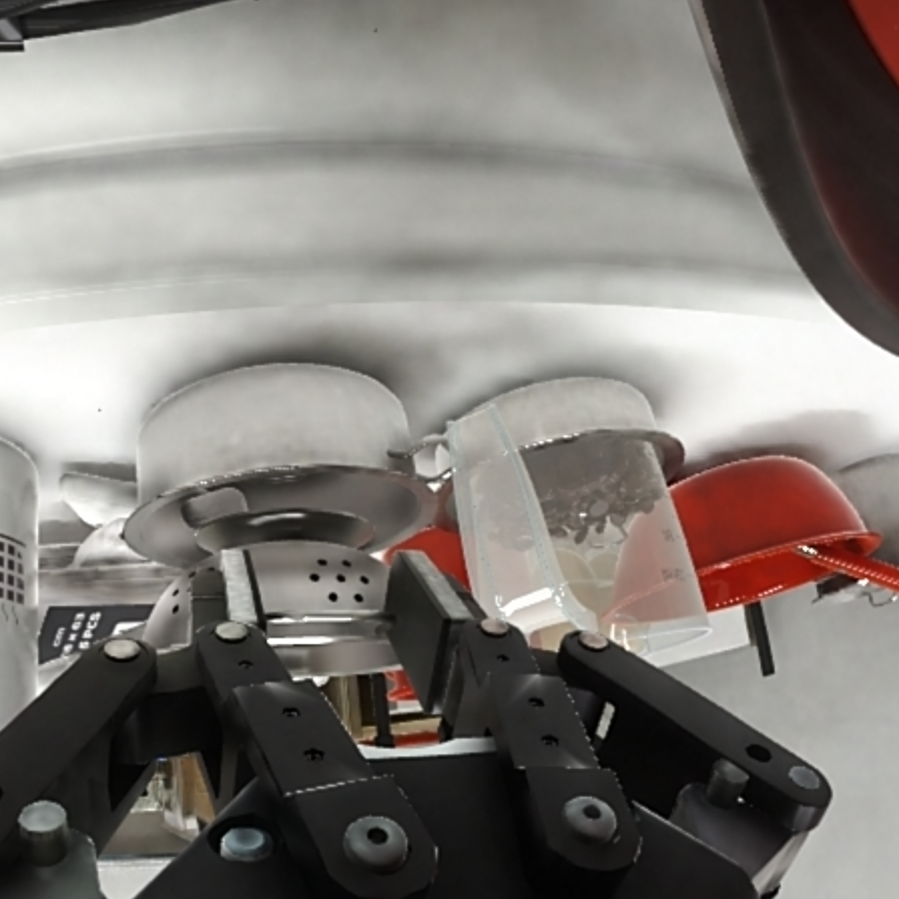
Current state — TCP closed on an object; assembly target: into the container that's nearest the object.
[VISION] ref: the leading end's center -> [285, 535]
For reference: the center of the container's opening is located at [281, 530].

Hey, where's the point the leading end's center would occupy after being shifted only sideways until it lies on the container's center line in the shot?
[282, 536]

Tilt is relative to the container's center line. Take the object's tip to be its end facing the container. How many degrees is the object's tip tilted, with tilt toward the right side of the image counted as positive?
3.9°

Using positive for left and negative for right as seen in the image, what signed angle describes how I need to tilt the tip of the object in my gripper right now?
3.9°

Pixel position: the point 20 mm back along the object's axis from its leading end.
[286, 597]

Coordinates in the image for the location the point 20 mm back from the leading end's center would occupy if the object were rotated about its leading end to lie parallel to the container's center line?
[290, 597]

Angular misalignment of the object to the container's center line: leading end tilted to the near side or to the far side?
Near side

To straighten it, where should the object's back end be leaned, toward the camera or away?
It should be leaned toward the camera.

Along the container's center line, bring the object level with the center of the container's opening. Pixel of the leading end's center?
[284, 529]

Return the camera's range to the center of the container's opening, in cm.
23.1 cm

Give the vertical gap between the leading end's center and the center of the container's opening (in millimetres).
2.0
